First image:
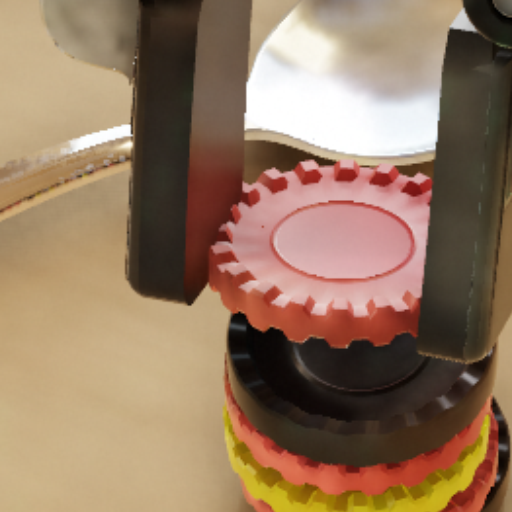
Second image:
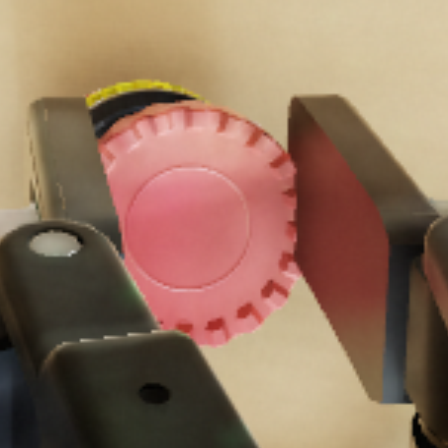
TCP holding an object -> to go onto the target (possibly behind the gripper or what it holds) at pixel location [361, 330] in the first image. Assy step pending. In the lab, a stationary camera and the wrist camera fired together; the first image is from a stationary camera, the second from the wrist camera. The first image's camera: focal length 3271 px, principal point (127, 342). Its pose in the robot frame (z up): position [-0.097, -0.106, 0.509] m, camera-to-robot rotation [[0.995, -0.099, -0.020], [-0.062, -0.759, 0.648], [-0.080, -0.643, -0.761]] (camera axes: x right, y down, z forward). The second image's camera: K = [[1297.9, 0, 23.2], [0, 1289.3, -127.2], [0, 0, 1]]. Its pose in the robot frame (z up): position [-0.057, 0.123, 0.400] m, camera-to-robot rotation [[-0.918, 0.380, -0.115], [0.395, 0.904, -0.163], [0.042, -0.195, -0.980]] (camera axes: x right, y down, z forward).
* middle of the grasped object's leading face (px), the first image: (342, 269)
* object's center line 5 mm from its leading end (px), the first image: (343, 233)
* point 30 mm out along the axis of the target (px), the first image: (354, 155)
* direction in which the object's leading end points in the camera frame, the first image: [0.01, 0.81, 0.58]
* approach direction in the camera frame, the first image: [0.08, 0.64, 0.76]
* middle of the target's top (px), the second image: (155, 203)
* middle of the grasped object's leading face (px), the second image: (183, 218)
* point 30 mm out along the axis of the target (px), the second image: (191, 218)
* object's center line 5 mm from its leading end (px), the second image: (190, 230)
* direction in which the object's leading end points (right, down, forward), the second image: [-0.06, -0.06, 1.00]
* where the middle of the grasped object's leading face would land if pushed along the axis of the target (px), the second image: (173, 213)
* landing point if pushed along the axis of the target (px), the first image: (344, 317)
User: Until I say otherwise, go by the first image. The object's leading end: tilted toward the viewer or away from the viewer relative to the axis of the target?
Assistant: toward
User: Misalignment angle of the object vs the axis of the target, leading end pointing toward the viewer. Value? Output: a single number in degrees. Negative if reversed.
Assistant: 14
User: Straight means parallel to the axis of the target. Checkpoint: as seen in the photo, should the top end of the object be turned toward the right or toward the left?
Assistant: left
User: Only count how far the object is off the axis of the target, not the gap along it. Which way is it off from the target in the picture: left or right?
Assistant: Left
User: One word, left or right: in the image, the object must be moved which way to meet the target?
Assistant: right
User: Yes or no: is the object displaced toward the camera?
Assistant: No
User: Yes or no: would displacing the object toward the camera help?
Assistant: Yes
